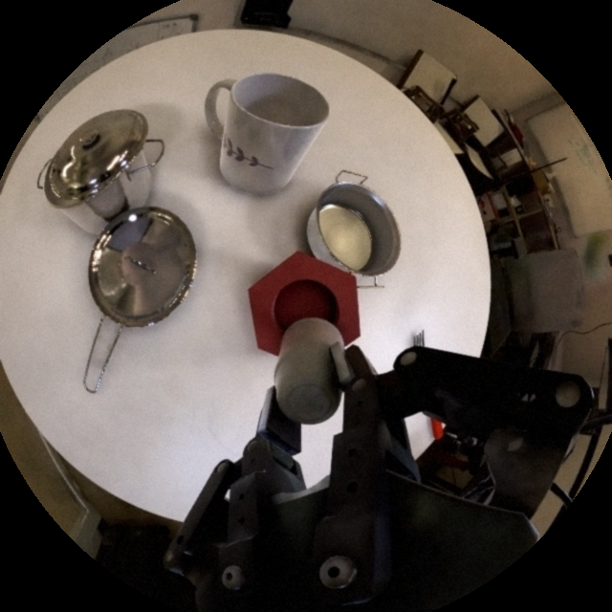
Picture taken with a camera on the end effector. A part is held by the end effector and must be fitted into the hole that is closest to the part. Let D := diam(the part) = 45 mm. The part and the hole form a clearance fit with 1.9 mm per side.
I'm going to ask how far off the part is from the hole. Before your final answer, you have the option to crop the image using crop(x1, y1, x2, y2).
crop(220, 250, 410, 440)
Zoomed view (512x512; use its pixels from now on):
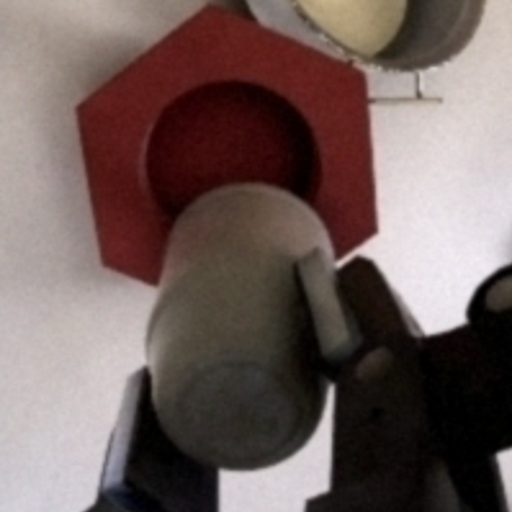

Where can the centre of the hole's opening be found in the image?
[230, 172]

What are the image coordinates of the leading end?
[248, 263]

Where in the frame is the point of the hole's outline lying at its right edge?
[321, 163]

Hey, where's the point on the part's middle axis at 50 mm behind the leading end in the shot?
[242, 352]

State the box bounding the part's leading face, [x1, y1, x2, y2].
[165, 181, 332, 338]

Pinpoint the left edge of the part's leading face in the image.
[166, 269]

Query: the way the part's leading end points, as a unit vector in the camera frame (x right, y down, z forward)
[0.05, -0.16, 0.99]

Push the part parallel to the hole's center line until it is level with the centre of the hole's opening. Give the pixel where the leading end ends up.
[248, 256]

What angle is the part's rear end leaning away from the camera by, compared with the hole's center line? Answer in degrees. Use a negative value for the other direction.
-1

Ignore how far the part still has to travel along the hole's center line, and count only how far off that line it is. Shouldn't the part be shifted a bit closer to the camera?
Yes

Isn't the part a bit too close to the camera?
No

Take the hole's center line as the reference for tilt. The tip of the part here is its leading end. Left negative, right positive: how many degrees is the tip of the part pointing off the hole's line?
4°

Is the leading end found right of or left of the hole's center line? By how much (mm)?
right, 2.7 mm

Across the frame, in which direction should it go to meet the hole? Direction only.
left
